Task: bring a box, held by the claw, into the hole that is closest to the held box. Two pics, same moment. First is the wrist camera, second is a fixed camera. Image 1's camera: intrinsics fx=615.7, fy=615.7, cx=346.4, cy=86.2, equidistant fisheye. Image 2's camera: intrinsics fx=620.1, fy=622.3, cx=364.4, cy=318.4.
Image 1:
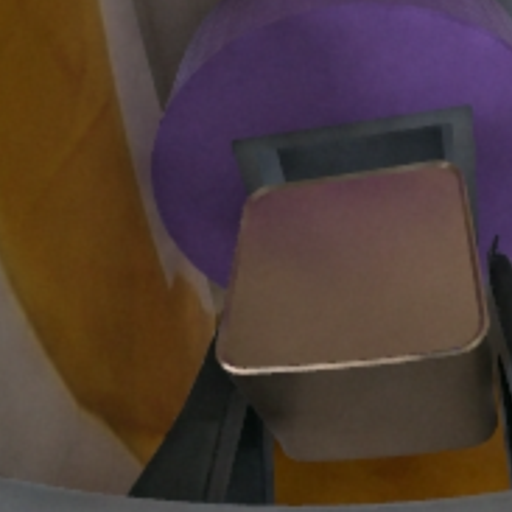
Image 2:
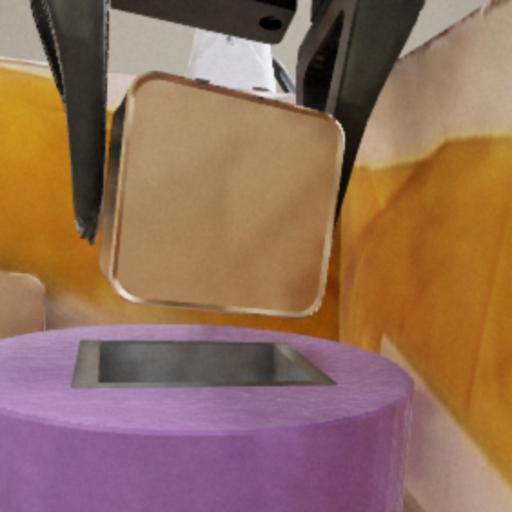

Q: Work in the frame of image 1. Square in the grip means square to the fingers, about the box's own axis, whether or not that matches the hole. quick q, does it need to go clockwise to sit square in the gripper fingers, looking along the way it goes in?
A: yes

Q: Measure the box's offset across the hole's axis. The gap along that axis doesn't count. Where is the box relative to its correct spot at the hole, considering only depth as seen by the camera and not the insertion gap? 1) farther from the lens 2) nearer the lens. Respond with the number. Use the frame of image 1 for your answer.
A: 2

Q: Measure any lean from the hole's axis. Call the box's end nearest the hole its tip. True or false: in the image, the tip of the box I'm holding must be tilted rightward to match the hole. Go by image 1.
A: False

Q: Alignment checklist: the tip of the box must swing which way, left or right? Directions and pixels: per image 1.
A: left

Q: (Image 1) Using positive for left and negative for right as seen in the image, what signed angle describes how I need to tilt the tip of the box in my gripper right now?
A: 4°

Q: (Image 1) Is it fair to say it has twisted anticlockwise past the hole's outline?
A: Yes

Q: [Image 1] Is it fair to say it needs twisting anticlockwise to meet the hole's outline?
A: No
